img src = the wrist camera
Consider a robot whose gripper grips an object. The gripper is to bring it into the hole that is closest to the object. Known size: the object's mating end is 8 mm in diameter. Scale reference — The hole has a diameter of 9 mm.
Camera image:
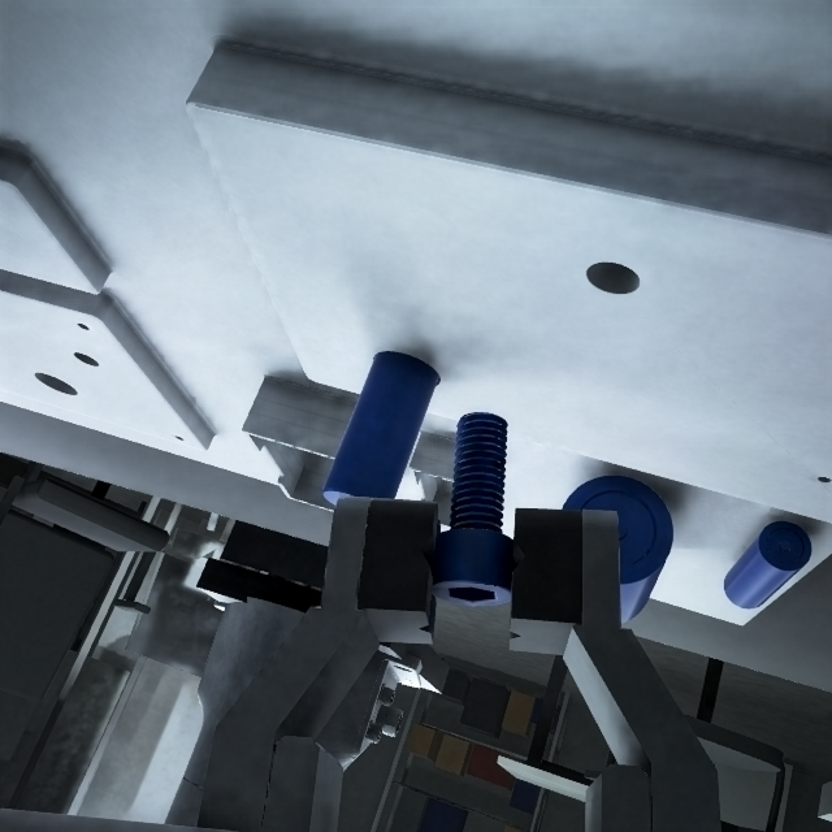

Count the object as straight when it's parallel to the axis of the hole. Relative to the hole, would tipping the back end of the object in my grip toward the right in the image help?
No
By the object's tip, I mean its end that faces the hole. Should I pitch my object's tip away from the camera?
No.
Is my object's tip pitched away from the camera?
Yes.
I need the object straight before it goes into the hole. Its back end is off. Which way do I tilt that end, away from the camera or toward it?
Away from the camera.
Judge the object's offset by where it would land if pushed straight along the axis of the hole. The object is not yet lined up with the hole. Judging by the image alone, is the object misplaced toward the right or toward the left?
Toward the left
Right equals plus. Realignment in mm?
13.3 mm
